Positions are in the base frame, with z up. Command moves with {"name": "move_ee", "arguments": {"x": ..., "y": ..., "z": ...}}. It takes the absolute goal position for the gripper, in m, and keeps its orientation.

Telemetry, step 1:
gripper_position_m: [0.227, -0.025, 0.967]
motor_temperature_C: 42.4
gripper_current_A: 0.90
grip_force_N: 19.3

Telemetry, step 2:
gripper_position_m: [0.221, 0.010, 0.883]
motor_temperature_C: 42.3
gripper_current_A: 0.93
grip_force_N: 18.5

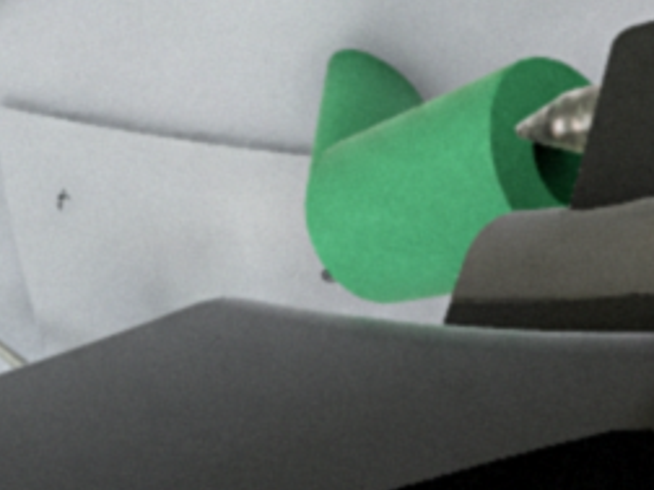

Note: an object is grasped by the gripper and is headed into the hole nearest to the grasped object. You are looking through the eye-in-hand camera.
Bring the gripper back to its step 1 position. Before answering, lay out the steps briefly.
Now at [0.221, 0.010, 0.883]
Move by [0.006, -0.035, 0.084]
x: 0.221 + 0.006 = 0.227
y: 0.010 - 0.035 = -0.025
z: 0.883 + 0.084 = 0.967
Final answer: {"name": "move_ee", "arguments": {"x": 0.227, "y": -0.025, "z": 0.967}}
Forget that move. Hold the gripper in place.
{"name": "move_ee", "arguments": {"x": 0.221, "y": 0.010, "z": 0.883}}
